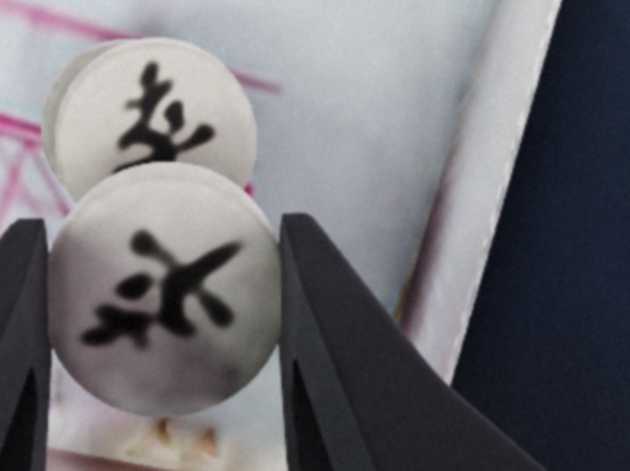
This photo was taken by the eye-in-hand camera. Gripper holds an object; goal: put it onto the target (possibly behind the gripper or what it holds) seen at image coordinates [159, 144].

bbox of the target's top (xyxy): [57, 43, 257, 242]
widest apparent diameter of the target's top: 204 px
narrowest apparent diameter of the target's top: 195 px
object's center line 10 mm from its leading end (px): (165, 298)
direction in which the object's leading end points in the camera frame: [-0.07, -0.07, 1.00]
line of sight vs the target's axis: 11 degrees
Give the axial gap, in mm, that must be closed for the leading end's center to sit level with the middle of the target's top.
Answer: Can't tell exactly from nearly end-on: roughly 11 to 25 mm. A look from the side would settle it.
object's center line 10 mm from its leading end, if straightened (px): (176, 298)
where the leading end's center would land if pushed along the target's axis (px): (153, 239)
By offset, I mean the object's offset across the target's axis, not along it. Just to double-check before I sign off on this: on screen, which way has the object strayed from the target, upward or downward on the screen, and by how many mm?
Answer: Downward, 12.5 mm
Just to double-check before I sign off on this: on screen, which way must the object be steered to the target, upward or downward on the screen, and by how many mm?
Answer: Upward, 12.5 mm
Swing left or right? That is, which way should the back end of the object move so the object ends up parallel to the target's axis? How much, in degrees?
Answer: 7 degrees right
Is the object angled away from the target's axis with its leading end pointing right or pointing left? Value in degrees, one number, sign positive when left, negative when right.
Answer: -7
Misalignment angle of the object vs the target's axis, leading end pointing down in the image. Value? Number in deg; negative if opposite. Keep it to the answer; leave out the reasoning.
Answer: 0
